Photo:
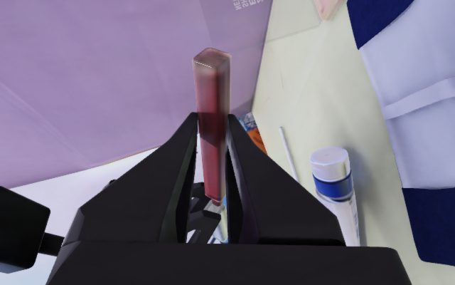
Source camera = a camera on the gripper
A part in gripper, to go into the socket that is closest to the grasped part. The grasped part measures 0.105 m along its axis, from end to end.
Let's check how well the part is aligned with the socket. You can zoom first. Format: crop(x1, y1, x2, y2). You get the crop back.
crop(160, 140, 260, 240)
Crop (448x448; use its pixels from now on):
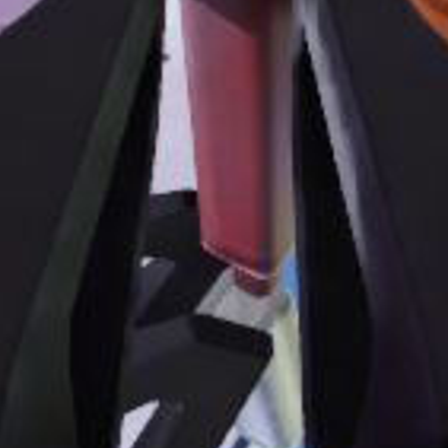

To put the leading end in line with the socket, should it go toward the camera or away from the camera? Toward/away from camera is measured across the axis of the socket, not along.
Toward

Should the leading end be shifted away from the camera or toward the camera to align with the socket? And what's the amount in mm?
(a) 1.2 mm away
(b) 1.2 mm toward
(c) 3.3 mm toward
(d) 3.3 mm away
c

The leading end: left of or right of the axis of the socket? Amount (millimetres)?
Right, 3.7 mm

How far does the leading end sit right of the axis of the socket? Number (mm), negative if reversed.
3.7
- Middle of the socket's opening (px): [241, 308]
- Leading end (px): [257, 276]
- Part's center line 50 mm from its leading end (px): [247, 54]
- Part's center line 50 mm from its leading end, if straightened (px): [196, 73]
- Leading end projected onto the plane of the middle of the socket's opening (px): [259, 281]
